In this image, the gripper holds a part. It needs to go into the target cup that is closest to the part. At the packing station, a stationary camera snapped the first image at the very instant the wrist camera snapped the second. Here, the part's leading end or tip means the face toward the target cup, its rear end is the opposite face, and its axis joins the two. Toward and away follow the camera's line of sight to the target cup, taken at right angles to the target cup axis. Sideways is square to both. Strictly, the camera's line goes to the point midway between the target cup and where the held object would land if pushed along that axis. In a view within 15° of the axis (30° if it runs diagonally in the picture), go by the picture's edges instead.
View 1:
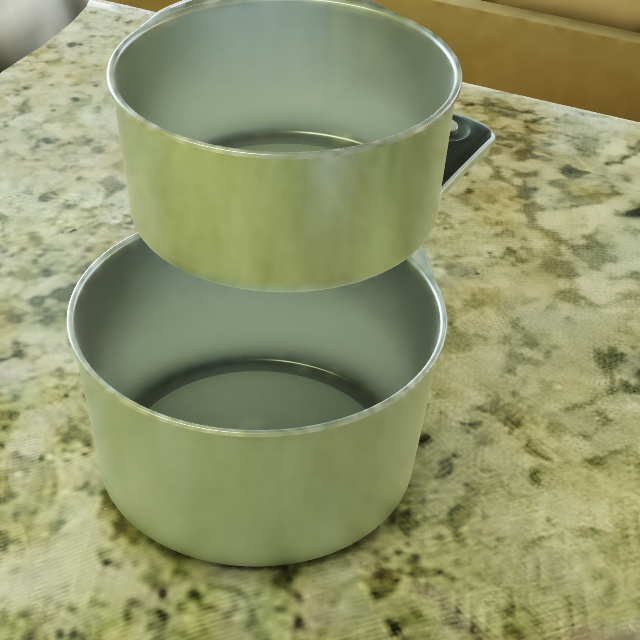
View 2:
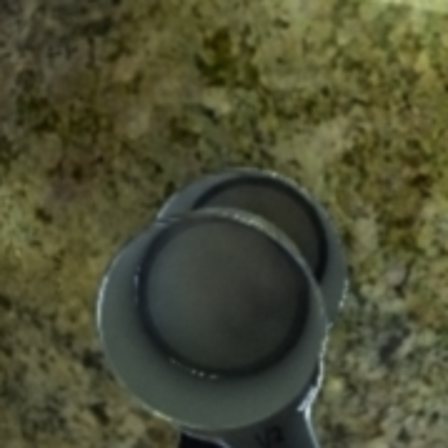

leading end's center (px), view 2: (221, 297)
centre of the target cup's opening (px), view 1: (258, 308)
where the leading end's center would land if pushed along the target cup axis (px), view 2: (230, 279)
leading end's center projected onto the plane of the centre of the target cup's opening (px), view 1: (282, 307)
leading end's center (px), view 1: (284, 209)
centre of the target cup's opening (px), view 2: (242, 273)
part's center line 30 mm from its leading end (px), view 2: (209, 325)
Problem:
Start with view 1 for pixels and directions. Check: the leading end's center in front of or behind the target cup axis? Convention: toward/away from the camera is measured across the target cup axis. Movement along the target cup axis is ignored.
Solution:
behind
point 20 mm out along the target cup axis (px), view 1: (258, 235)
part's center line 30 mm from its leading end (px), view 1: (284, 85)
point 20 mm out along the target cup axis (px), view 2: (236, 286)
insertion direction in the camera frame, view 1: [-0.03, 0.80, 0.60]
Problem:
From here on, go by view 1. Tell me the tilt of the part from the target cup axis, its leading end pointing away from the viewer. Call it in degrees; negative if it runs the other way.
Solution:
-0.5
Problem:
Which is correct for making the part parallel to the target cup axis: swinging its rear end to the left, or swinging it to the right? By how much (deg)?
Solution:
right, 0.7°
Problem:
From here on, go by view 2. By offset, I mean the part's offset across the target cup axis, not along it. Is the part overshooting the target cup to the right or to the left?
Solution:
left
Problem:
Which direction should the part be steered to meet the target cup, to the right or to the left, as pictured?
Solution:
It should be steered to the right.
